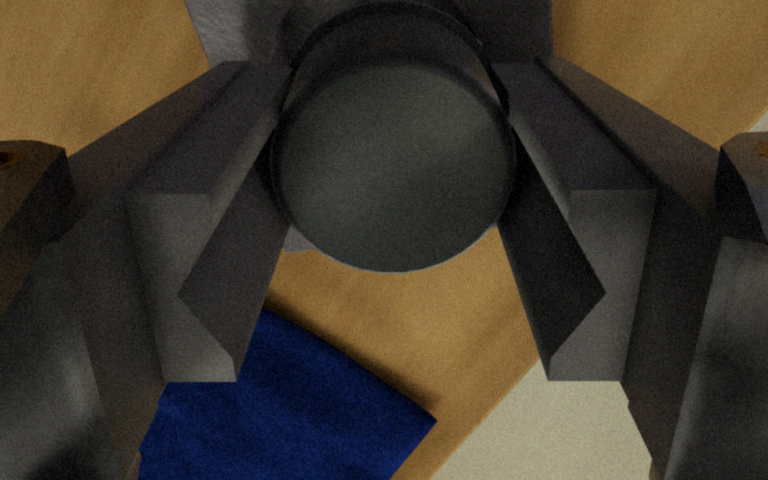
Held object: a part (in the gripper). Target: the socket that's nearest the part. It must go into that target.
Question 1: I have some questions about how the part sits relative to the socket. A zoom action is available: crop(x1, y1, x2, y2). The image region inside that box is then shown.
crop(90, 0, 530, 440)
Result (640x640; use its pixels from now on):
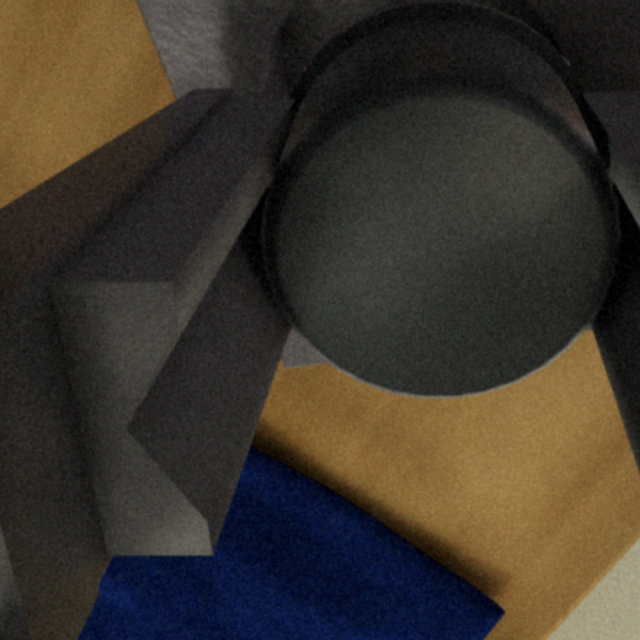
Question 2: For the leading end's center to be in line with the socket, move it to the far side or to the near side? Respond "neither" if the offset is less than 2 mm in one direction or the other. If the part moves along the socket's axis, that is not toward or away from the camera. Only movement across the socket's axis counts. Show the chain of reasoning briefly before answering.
Leading end at (437, 164), socket at (415, 116)
Gap along the axis ≈ 9.2 mm
Pushed straight in, it lands at (440, 127)
Its miss has a component of 9.2 px to the far side
Scale that way ≈ 7.2 px/mm
Offset = 9.2 / 7.2 = 1.3 mm
Final answer: neither
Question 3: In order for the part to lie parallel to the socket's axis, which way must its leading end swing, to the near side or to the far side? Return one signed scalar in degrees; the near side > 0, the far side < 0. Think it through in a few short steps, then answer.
If it were straight, the part would be seen about 30° from end-on
It's seen about 20° from end-on
Its rear end leans 30 - 20 = 10° to the near side, so its leading end points to the far side
Final answer: 10
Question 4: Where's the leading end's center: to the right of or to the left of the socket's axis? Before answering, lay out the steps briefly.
Leading end at (437, 164), socket at (415, 116)
Gap along the axis ≈ 9.2 mm
Pushed straight in, it lands at (440, 127)
Its miss has a component of 26.3 px right
Scale that way ≈ 7.91 px/mm
Offset = 26.3 / 7.91 = 3.3 mm
Final answer: Right
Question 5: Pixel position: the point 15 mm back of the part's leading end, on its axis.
(439, 214)
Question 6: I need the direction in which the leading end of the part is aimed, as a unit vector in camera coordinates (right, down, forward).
[0.00, -0.52, 0.85]
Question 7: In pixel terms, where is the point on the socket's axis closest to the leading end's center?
(410, 152)
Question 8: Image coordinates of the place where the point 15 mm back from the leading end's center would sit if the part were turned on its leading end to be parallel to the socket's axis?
(432, 235)
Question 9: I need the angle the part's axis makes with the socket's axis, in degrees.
10
